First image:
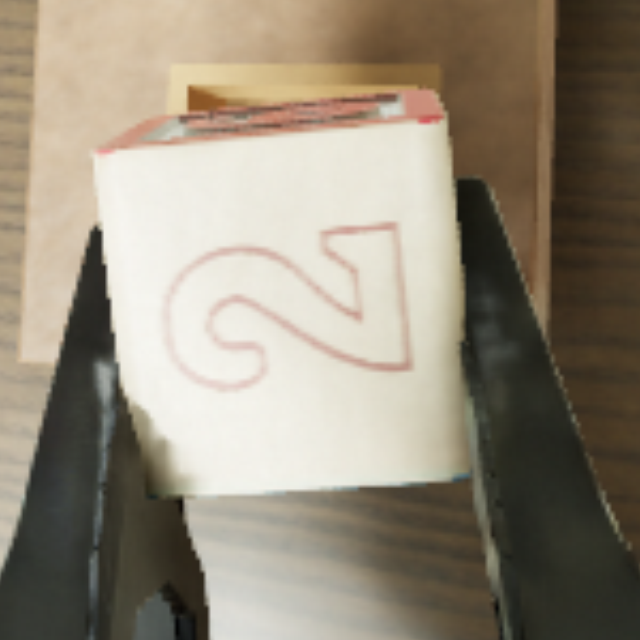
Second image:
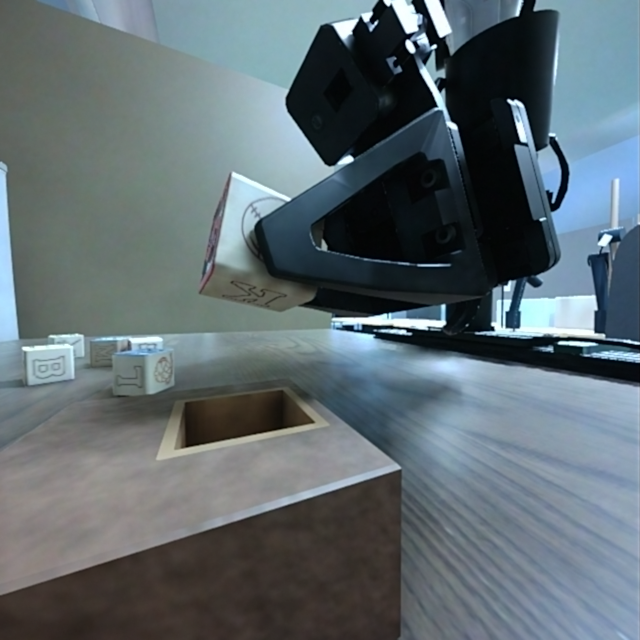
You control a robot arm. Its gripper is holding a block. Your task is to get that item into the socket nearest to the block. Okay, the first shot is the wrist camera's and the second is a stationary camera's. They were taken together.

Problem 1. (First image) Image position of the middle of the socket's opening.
(295, 206)

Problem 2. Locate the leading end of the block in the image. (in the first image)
(304, 244)

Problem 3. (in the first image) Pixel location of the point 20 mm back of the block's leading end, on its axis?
(291, 287)

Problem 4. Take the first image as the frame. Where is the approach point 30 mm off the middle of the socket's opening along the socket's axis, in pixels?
(231, 197)

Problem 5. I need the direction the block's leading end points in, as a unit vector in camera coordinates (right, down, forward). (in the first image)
[0.13, -0.11, 0.99]

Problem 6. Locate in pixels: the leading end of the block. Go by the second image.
(253, 297)

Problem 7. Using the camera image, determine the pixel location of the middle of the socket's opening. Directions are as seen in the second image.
(243, 411)

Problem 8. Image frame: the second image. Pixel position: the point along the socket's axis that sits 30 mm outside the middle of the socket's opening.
(242, 306)

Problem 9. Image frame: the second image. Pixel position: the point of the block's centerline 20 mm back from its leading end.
(262, 240)

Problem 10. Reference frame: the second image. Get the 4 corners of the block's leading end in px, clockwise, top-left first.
(211, 271), (316, 299), (279, 313), (197, 295)

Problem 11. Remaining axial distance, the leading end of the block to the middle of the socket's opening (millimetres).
33.2 mm

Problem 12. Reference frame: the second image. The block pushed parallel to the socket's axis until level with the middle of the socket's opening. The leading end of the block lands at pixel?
(254, 399)

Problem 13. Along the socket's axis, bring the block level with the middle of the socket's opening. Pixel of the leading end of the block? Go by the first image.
(363, 245)

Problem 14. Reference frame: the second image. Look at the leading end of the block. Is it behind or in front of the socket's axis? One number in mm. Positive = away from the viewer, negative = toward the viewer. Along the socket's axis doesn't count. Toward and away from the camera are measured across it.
9.8

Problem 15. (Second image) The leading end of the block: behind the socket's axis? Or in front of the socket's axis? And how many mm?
Behind, 9.8 mm

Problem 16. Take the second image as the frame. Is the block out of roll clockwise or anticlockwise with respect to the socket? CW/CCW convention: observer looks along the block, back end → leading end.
Anticlockwise

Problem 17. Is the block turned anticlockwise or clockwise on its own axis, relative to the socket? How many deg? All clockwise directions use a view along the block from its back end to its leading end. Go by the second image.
Anticlockwise, 7°

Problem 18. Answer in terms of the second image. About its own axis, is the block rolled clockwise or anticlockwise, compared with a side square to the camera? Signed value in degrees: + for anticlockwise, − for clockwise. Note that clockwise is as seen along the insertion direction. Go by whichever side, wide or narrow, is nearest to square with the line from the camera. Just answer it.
15

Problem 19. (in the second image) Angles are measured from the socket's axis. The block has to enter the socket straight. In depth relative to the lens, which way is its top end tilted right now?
Away from the lens

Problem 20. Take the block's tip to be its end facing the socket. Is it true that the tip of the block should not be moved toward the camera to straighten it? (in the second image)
Yes

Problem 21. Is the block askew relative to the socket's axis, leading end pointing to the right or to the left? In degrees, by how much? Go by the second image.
Left, 9°

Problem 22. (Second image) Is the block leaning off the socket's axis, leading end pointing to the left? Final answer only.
Yes

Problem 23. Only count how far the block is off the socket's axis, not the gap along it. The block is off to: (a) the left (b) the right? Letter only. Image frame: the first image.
b
